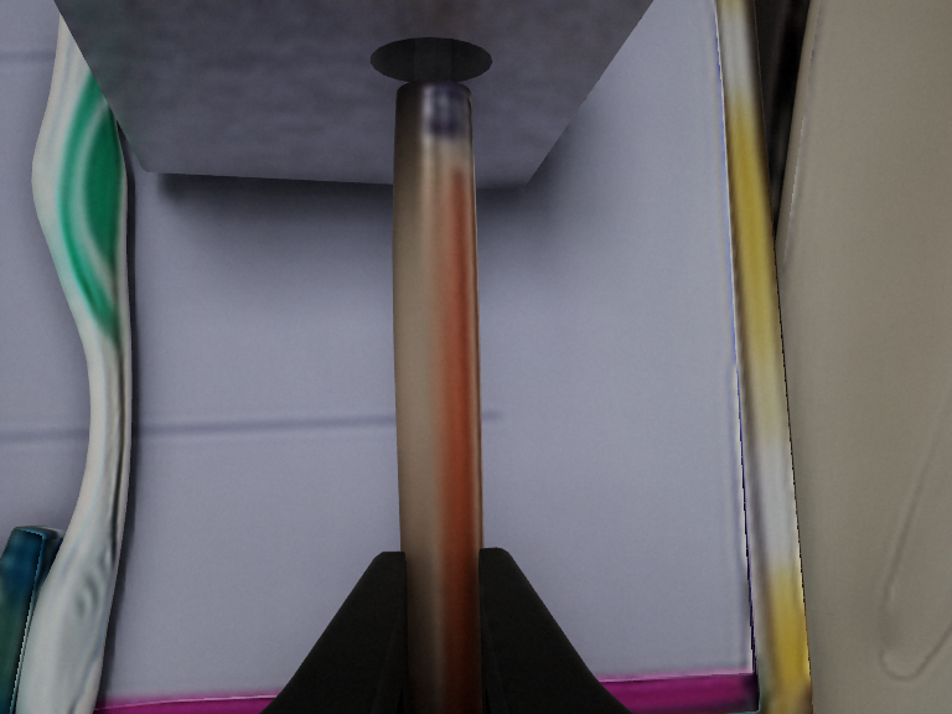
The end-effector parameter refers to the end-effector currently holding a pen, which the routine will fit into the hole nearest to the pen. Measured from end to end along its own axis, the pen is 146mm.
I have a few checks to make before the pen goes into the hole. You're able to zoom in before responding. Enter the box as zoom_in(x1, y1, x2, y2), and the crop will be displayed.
zoom_in(190, 0, 610, 420)
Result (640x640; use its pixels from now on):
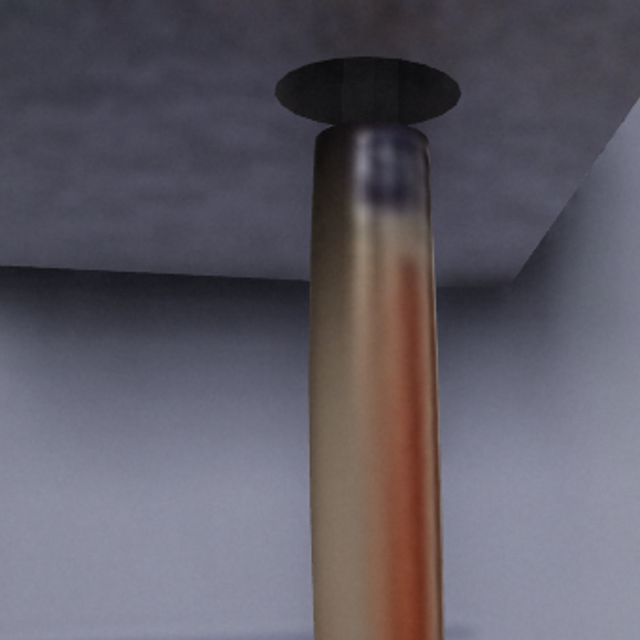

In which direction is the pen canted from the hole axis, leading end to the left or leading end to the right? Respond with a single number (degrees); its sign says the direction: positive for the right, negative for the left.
-1.4

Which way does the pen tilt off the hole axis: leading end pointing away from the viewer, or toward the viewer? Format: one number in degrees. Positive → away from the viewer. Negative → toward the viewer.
0.9

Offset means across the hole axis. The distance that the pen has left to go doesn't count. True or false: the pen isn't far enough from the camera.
False

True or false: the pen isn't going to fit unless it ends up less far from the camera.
True
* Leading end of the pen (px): [371, 141]
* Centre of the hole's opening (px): [368, 94]
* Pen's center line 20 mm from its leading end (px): [376, 379]
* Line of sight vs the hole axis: 65.9°
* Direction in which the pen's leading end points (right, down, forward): [-0.02, -0.99, 0.15]
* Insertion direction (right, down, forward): [0.00, -0.99, 0.13]
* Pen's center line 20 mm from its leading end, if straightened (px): [369, 380]
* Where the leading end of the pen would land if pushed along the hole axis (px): [371, 104]
